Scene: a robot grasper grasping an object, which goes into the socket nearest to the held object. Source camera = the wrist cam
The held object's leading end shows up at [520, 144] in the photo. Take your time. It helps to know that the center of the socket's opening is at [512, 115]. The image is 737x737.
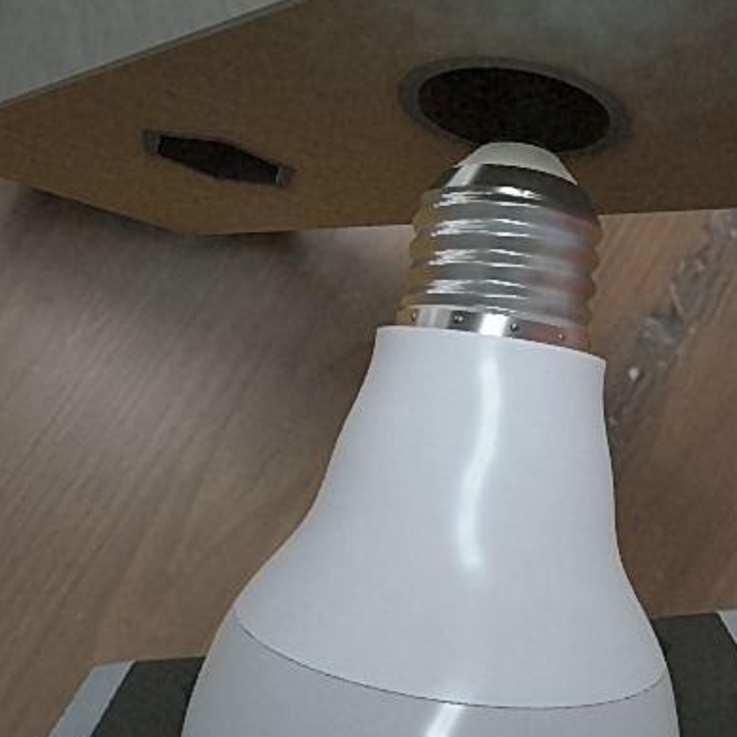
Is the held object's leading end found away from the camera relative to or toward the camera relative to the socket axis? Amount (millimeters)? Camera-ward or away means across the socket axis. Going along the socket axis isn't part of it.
4 mm toward
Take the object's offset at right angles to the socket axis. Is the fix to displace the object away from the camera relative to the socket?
Yes
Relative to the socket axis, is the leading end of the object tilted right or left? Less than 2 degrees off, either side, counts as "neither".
neither
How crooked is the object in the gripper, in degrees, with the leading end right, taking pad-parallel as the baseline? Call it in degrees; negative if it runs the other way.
12.2
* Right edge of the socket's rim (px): [609, 130]
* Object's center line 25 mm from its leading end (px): [494, 327]
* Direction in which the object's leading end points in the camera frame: [0.14, -0.99, 0.08]
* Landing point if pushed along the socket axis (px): [526, 105]
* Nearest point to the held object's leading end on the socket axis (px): [507, 153]
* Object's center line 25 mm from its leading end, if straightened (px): [492, 327]
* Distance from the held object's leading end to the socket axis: 4 mm
